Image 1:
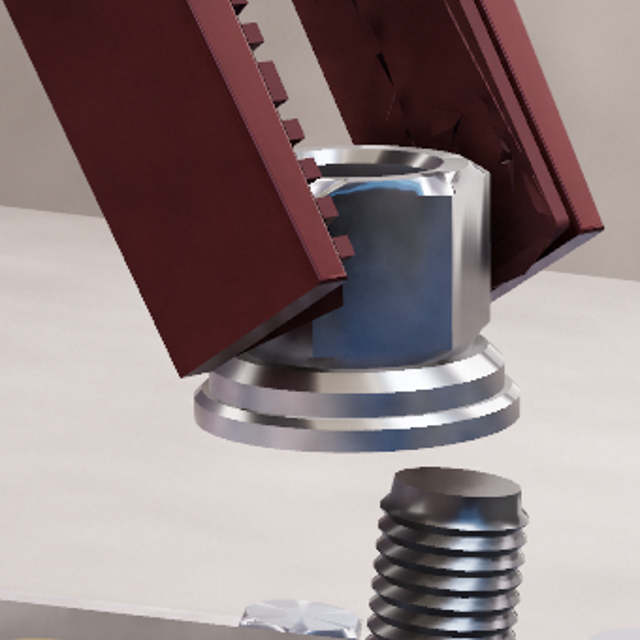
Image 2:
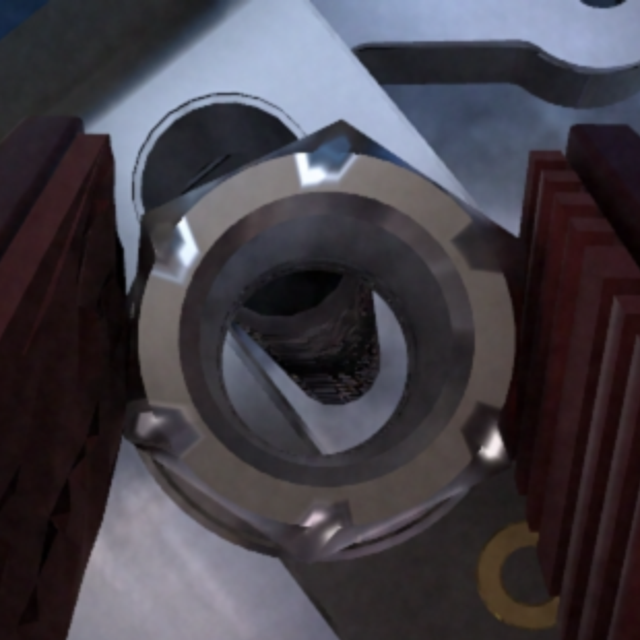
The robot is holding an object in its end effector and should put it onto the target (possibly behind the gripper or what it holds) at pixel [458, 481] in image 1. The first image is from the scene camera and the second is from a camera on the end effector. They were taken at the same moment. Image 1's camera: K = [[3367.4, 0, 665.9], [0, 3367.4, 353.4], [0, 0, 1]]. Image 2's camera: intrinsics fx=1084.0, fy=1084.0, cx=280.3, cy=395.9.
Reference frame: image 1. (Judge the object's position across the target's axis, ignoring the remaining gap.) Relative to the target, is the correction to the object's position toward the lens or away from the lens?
Toward the lens
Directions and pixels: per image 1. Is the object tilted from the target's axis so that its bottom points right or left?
right
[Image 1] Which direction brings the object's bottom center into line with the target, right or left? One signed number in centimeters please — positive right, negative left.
1.0
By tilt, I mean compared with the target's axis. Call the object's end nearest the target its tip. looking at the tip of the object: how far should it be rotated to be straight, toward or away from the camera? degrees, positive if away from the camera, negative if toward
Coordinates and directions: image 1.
-2°
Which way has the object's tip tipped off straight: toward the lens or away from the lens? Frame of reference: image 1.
Away from the lens, by 2°.
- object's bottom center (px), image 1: (357, 413)
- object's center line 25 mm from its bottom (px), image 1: (354, 162)
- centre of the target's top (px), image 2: (279, 246)
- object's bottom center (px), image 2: (314, 362)
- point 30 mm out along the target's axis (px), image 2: (224, 134)
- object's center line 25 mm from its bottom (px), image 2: (326, 338)
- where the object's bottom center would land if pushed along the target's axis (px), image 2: (319, 369)
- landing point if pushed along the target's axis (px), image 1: (352, 460)
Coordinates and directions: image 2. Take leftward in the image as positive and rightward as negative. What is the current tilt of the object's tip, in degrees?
6°
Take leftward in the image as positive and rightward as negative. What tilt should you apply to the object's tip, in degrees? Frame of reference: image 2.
-6°
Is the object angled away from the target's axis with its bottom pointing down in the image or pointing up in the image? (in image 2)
up
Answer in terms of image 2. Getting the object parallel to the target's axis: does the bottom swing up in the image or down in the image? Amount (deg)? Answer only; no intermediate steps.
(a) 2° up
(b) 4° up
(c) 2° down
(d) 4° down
d
